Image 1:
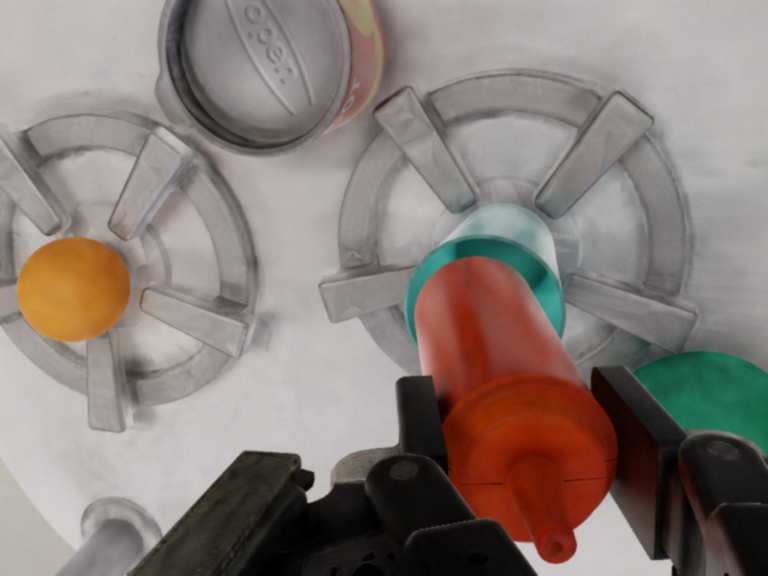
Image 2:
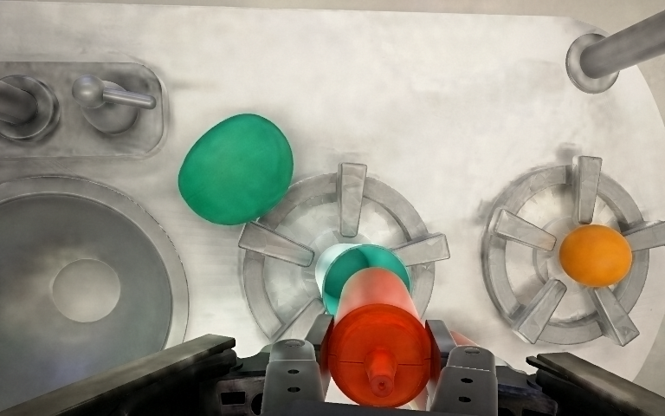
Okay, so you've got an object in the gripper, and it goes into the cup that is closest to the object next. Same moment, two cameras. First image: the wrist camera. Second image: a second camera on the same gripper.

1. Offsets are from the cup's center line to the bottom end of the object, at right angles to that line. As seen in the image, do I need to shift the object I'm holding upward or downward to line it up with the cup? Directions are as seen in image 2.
upward
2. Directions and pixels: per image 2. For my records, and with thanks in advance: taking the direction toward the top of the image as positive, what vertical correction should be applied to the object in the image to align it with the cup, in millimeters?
+3.6 mm
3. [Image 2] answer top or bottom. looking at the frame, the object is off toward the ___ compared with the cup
bottom
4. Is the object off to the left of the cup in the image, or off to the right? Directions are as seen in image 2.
It's off to the right.
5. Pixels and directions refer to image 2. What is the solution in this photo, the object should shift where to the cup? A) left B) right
A
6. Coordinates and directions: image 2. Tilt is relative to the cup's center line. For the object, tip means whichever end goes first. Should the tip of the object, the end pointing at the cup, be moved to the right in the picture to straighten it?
No
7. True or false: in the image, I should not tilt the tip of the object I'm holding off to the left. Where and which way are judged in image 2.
False
